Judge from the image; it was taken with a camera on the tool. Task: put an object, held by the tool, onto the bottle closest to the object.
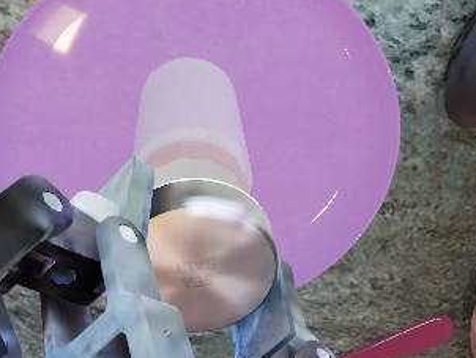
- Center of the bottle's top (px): [191, 204]
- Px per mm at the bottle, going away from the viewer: 2.5
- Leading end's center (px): [194, 244]
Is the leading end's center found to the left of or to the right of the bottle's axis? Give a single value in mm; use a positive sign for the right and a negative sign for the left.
0
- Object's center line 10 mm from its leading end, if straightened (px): [195, 265]
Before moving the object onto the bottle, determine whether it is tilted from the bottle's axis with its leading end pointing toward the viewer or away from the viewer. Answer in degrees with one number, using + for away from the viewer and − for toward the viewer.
1
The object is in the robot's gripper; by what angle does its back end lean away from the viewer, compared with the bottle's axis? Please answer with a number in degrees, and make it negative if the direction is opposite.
-1
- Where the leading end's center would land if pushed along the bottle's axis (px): [192, 188]
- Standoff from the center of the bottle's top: 32 mm
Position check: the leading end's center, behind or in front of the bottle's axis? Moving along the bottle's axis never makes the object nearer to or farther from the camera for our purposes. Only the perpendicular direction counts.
In front
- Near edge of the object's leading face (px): [191, 177]
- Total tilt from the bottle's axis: 2 degrees
